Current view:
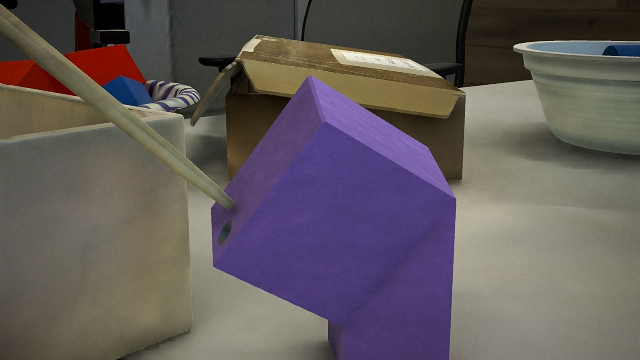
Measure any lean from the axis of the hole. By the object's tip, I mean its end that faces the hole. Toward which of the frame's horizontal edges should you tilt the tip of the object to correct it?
Toward the top edge
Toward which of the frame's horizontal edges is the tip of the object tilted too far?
Toward the bottom edge
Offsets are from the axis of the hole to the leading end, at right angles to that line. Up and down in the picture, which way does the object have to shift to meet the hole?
Down
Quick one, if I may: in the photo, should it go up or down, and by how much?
Down, 6.3 mm
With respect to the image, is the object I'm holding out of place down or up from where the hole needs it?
up
